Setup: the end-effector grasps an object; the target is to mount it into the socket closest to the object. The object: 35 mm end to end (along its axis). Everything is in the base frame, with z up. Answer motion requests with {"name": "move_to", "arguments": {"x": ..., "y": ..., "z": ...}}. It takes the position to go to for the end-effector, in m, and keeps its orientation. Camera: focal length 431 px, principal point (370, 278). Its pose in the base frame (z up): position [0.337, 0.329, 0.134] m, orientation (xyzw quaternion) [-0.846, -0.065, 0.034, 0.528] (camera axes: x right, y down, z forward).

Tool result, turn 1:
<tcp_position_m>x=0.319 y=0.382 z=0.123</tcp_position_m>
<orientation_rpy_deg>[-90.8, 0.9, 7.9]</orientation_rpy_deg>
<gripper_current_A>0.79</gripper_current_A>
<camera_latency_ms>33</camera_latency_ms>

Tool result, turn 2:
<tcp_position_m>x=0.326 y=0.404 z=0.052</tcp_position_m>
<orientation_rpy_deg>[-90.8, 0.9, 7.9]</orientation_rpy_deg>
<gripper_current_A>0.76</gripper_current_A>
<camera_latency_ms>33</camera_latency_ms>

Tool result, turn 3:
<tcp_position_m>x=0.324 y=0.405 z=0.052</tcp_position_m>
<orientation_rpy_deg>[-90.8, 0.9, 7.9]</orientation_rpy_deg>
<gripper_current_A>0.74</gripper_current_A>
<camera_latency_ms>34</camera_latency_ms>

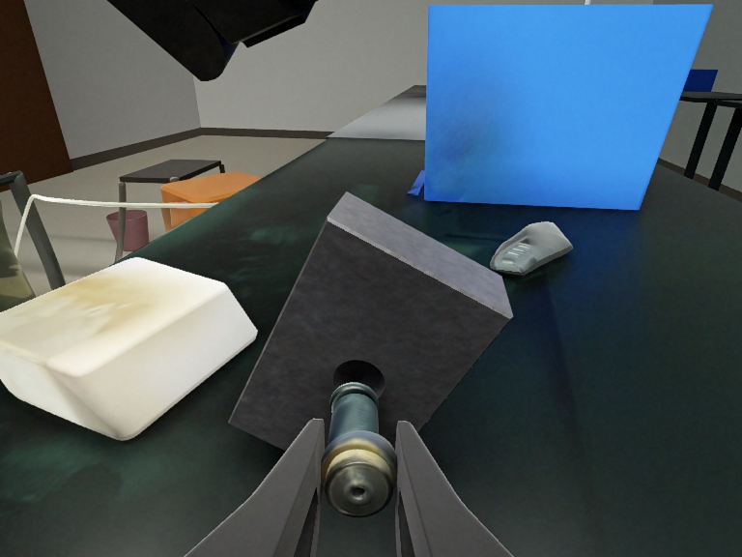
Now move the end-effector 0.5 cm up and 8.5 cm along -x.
{"name": "move_to", "arguments": {"x": 0.239, "y": 0.405, "z": 0.057}}

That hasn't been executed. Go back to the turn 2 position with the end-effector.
{"name": "move_to", "arguments": {"x": 0.326, "y": 0.404, "z": 0.052}}

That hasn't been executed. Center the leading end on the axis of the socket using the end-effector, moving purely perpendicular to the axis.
{"name": "move_to", "arguments": {"x": 0.324, "y": 0.405, "z": 0.055}}

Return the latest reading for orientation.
[-90.8, 0.9, 7.9]
